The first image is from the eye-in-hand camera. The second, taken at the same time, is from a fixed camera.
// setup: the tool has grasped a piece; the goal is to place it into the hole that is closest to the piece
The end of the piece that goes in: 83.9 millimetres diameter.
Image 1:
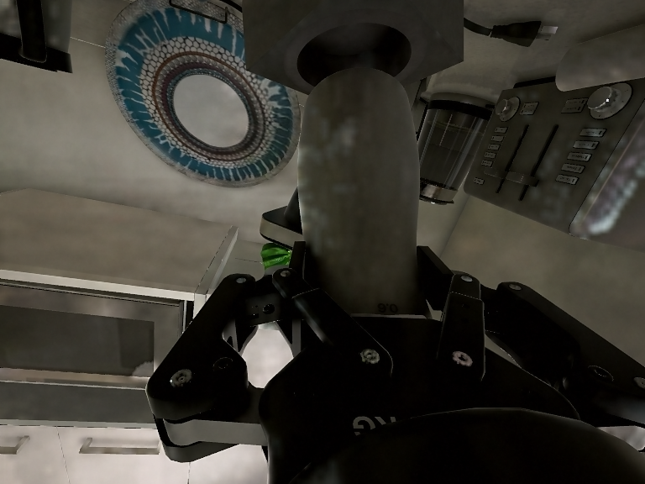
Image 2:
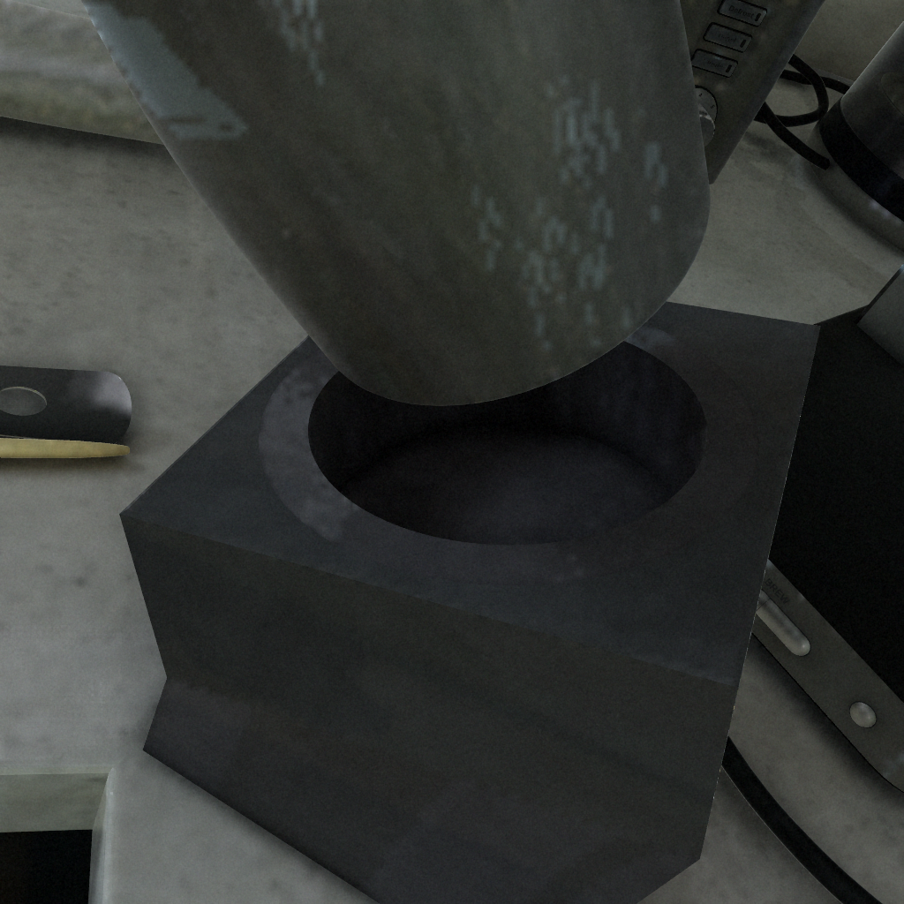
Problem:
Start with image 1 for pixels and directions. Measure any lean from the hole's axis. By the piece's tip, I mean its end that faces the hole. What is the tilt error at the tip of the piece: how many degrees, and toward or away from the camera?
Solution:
24.3° away from the camera
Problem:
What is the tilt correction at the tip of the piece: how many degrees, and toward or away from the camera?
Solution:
24.3° toward the camera
